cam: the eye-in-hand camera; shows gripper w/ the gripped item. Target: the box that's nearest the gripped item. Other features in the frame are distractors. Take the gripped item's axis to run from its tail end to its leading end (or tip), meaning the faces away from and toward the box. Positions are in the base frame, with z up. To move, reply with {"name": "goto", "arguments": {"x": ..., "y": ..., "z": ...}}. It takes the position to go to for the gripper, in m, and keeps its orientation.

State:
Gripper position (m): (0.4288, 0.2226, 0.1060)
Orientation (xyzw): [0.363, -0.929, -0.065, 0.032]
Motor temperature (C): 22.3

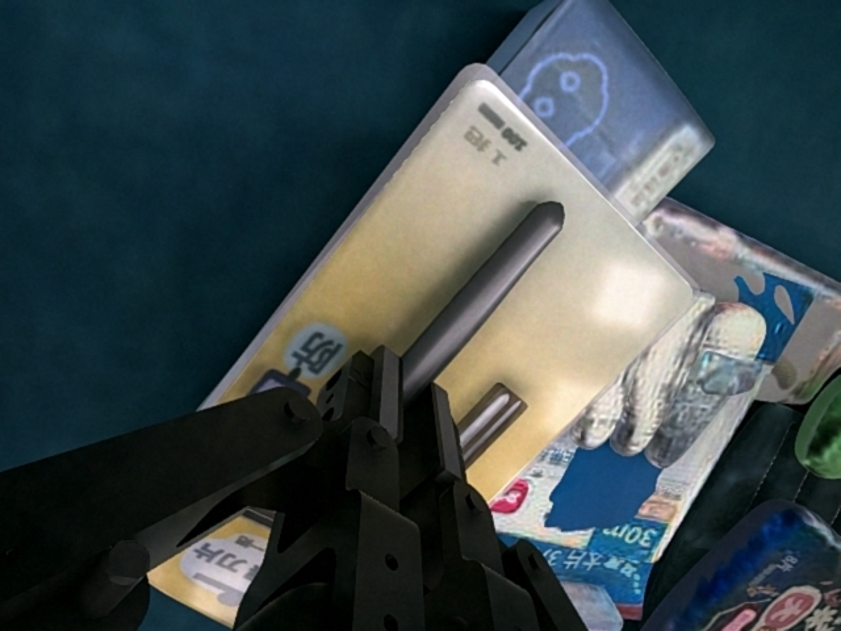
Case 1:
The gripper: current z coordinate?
0.1060
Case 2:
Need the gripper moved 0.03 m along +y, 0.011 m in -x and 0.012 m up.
{"name": "goto", "arguments": {"x": 0.4178, "y": 0.2526, "z": 0.1180}}
